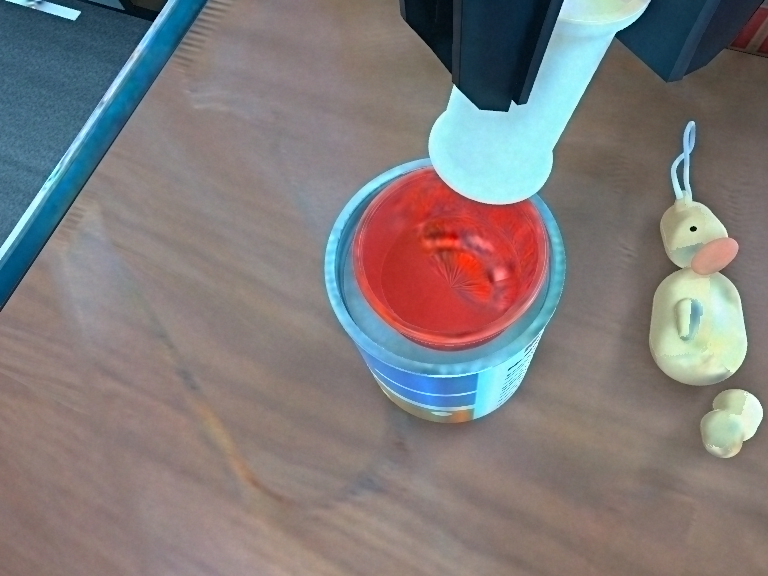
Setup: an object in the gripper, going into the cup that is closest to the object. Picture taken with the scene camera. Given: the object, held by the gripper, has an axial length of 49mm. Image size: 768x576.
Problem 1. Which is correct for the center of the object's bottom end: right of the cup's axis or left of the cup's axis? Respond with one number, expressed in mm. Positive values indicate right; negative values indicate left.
9.0
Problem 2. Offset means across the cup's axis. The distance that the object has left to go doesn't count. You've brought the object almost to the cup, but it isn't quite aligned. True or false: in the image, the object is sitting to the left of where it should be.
False
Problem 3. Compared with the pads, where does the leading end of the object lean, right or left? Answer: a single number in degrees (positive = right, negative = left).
3.1
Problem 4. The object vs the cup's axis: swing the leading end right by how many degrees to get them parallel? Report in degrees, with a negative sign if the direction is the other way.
12.4
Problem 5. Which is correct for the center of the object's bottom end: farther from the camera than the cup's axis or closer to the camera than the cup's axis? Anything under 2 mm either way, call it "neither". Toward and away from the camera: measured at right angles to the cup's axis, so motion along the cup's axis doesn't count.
farther
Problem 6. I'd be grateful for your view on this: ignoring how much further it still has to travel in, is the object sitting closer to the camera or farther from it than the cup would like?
farther
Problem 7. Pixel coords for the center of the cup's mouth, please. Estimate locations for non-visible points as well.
[448, 246]
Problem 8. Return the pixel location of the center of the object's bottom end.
[489, 153]
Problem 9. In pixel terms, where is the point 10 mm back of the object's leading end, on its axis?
[501, 124]
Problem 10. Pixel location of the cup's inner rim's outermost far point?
[451, 170]
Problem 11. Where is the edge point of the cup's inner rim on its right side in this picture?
[540, 248]
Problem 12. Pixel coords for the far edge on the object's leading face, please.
[488, 106]
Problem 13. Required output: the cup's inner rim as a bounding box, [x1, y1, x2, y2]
[361, 170, 539, 331]
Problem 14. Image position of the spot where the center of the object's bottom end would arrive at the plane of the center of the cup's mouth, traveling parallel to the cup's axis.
[487, 177]
